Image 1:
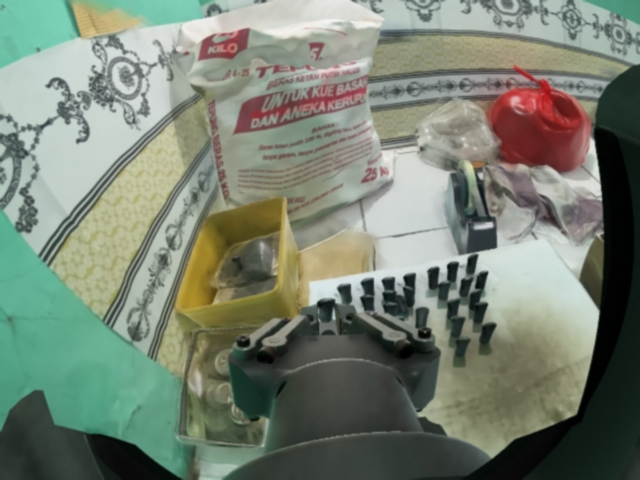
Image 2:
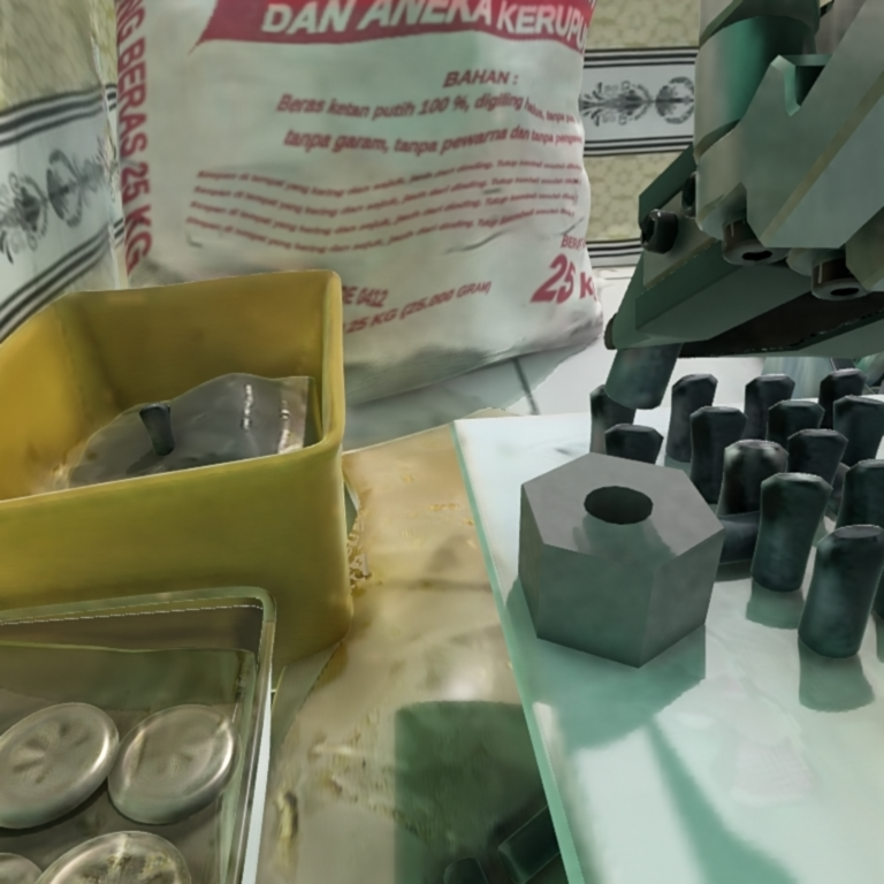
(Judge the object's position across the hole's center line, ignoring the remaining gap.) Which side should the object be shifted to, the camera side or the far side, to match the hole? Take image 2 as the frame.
The camera side, 6.9 mm.
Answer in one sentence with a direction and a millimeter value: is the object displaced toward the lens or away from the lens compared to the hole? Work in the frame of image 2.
It is displaced 6.9 mm away from the lens.
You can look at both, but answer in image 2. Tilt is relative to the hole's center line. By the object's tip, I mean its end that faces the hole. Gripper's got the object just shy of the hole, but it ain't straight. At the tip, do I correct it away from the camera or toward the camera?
Away
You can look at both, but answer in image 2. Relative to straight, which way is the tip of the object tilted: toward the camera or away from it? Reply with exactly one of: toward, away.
toward
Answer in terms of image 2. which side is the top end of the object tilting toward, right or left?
right
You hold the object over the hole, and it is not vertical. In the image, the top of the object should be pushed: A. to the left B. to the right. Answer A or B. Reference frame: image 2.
A
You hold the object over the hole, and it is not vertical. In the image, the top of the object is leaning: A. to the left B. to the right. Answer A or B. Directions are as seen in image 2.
B
